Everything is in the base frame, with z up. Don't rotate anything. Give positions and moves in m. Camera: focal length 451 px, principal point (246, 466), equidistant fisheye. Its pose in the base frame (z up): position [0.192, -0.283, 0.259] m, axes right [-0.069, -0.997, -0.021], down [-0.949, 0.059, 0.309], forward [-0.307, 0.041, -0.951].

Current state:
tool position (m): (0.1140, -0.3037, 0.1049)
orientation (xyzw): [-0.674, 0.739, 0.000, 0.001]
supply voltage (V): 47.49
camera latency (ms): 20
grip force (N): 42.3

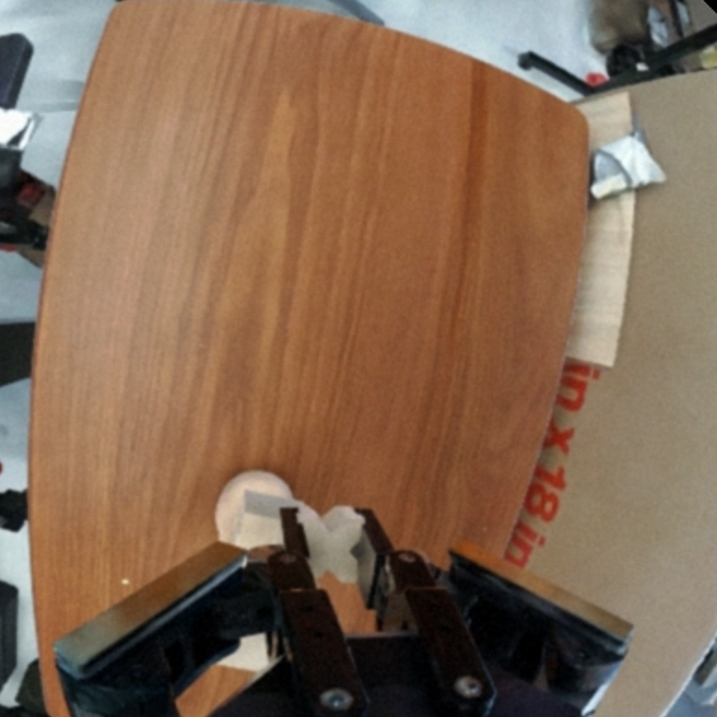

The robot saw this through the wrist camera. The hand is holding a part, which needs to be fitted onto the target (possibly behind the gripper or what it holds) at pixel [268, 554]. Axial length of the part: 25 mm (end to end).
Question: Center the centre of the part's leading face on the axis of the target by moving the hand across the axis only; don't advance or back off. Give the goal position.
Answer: (0.1000, -0.2828, 0.1049)
